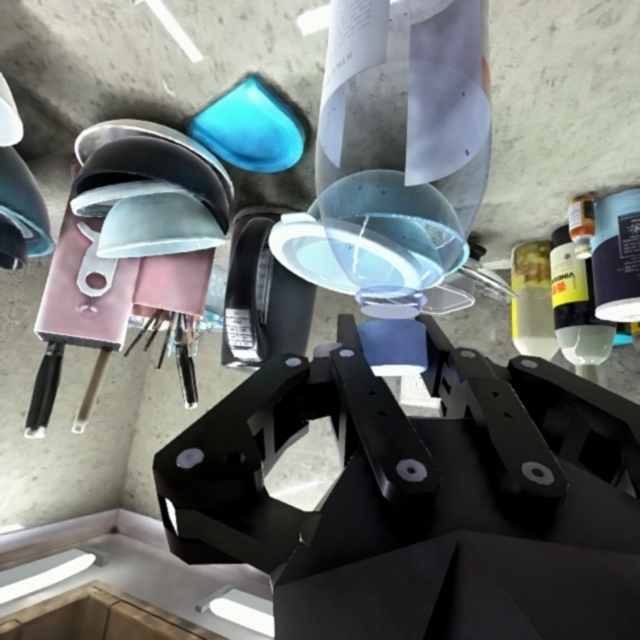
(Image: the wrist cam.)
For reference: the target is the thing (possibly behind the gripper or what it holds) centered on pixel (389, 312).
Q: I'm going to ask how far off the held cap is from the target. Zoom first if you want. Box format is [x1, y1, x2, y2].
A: [340, 280, 470, 410]
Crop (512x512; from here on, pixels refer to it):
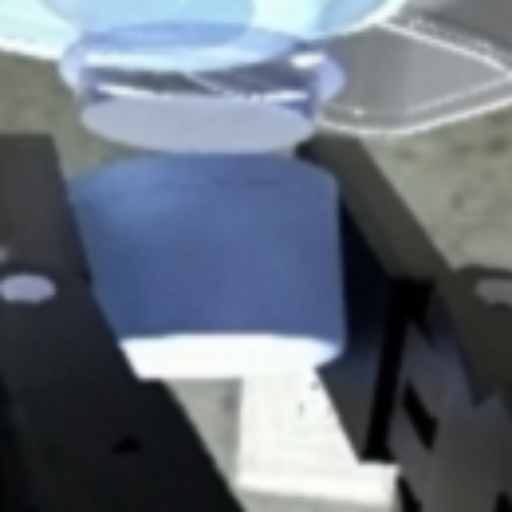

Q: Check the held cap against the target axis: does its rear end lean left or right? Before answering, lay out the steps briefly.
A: Leading end at [194, 191]
10 mm back along its center line: [199, 280]
If it were straight, that would be at [189, 280]
The difference has a component of 9.9 px right
At about 9.41 px/mm, that's 9.9 / 9.41 = 1.1 mm
Its rear end leans asin(1.1 / 10) = 6° that way, so its leading end points left
So: Right

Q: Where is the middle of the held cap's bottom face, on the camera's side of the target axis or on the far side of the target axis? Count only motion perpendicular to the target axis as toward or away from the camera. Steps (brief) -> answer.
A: Leading end at [194, 191], target at [195, 126]
Gap along the axis ≈ 6.4 mm
Pushed straight on, it lands at [197, 134]
Its miss has a component of 8.5 px away from the camera
Scale that way ≈ 2.36 px/mm
Offset = 8.5 / 2.36 = 3.6 mm
So: Far side

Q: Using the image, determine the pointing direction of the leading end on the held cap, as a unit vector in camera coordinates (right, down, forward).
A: [0.00, -0.96, 0.29]

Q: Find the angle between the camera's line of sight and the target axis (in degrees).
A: 75°

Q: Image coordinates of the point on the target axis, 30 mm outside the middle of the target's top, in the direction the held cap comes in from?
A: [179, 403]
